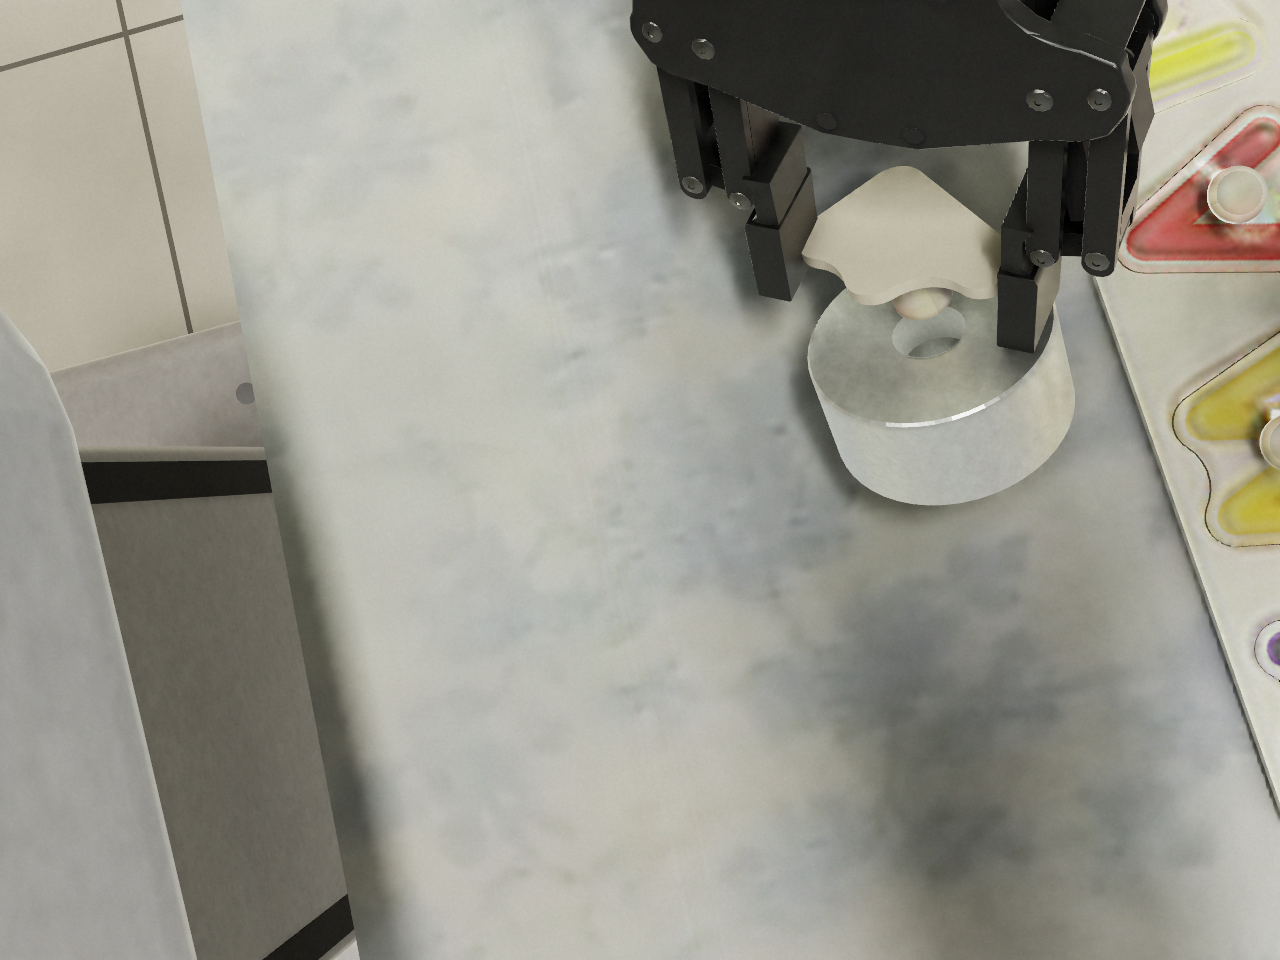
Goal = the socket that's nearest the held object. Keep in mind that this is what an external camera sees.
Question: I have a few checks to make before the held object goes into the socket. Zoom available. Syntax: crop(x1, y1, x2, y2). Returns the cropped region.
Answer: crop(810, 210, 990, 390)
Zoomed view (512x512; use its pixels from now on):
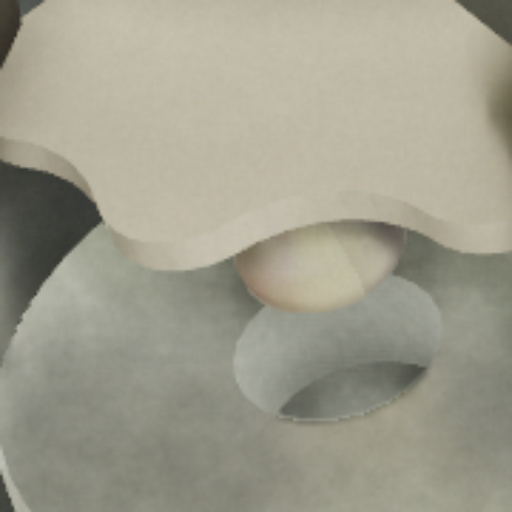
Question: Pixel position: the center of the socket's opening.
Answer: (337, 345)
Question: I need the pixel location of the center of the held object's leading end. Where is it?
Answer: (331, 270)
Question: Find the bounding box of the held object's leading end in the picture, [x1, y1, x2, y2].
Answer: [259, 214, 404, 327]
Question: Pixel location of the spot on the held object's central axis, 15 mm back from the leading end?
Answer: (276, 129)
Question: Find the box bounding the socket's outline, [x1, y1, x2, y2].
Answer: [233, 270, 443, 421]
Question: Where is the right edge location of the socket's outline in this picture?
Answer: (440, 313)
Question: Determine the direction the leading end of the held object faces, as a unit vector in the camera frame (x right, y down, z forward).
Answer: [0.38, 0.58, 0.72]
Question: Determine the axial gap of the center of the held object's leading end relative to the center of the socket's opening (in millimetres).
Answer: 2 mm
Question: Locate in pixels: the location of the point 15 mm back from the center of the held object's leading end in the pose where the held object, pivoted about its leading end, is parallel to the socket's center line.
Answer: (286, 117)
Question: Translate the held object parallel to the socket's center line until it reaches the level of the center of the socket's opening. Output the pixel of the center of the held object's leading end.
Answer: (336, 287)
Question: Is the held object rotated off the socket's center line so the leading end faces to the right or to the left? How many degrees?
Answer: right, 3 degrees
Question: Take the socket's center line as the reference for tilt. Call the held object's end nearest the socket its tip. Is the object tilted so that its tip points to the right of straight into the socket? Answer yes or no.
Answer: yes
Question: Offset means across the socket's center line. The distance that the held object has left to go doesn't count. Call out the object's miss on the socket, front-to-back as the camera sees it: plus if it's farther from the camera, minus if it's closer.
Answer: +6 mm
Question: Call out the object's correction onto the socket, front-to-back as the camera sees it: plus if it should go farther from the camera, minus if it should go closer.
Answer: -6 mm
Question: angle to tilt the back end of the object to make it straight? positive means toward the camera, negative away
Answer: -3°
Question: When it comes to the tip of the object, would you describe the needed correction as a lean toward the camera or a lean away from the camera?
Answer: Toward
